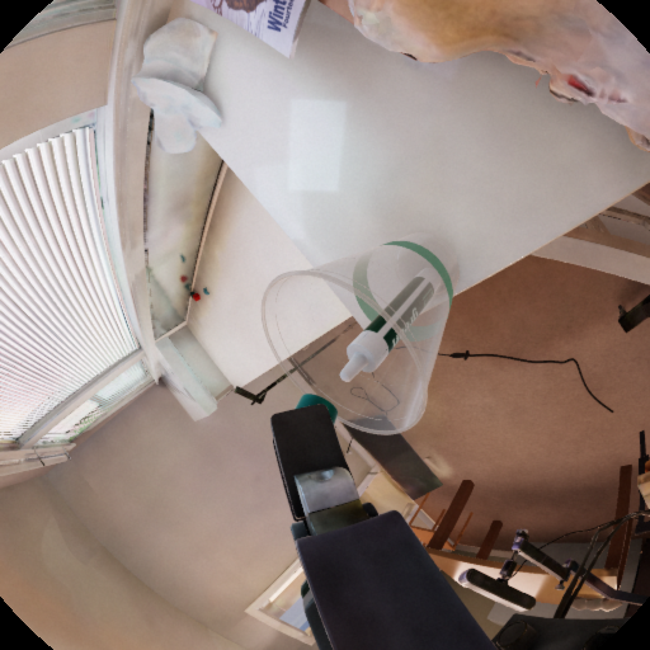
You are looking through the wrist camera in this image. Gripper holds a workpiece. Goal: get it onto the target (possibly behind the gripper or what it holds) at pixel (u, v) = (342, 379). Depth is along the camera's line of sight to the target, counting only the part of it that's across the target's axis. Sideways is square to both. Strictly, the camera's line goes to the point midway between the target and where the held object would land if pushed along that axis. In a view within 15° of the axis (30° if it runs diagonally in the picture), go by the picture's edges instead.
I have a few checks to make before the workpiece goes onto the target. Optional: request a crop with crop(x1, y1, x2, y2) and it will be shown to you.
crop(270, 350, 400, 480)
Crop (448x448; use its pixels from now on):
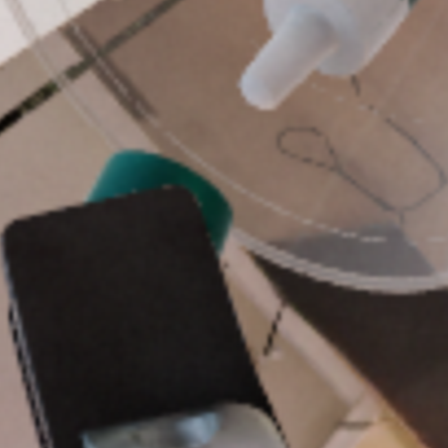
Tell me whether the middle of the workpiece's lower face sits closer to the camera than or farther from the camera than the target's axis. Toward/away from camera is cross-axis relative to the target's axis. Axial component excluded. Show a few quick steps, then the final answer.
Leading end at [170, 189], target at [250, 99]
Gap along the axis ≈ 18.8 mm
Pushed straight on, it lands at [260, 93]
Its miss has a component of 10.5 px closer to the camera
Scale that way ≈ 3.88 px/mm
Offset = 10.5 / 3.88 = 2.7 mm
Answer: closer
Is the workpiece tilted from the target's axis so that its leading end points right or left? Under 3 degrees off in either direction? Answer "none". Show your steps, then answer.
Leading end at [170, 189]
10 mm back along its center line: [140, 259]
If it were straight, that would be at [117, 245]
The difference has a component of 25.7 px right
At about 8.47 px/mm, that's 25.7 / 8.47 = 3.0 mm
Its tail end leans asin(3.0 / 10) = 17° that way, so its leading end points left
Answer: left
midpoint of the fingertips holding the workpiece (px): [94, 257]
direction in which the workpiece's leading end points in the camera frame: [0.35, -0.69, 0.63]
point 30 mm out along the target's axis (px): [103, 255]
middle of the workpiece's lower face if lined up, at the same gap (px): [162, 193]
